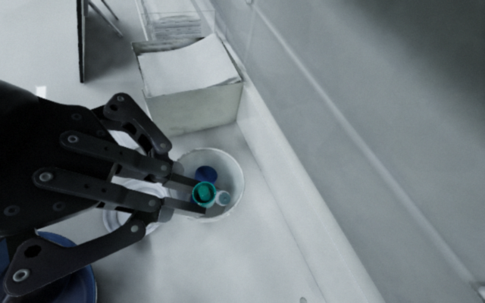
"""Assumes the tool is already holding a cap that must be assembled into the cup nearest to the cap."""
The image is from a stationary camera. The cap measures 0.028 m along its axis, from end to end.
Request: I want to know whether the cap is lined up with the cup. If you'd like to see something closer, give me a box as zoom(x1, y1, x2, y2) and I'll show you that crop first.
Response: zoom(100, 63, 340, 303)
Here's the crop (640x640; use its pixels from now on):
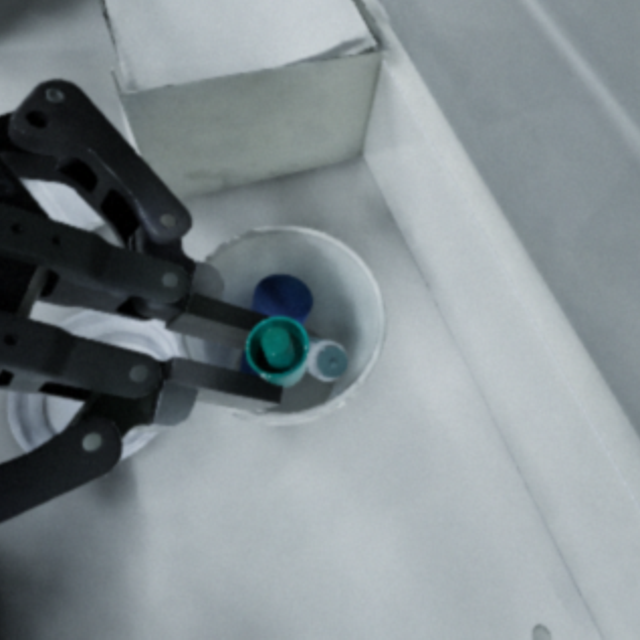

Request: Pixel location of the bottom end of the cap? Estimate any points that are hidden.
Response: (284, 365)

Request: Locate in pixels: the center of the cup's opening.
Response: (285, 313)

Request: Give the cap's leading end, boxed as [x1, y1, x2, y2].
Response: [261, 343, 306, 387]

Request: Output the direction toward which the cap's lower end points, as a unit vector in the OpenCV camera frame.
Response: [-0.08, 0.49, 0.87]

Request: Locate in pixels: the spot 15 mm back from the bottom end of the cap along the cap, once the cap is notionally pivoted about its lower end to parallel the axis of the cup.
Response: (283, 353)

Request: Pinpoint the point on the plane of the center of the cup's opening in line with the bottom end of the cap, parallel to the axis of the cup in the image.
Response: (284, 386)

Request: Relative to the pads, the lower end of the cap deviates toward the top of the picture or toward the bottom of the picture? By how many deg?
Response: 1° up

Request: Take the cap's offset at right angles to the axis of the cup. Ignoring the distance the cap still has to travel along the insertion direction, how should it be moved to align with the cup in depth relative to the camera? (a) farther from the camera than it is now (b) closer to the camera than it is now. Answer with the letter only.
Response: a

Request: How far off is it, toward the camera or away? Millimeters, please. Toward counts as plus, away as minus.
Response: +31.4 mm

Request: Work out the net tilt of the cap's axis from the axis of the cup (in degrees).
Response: 5
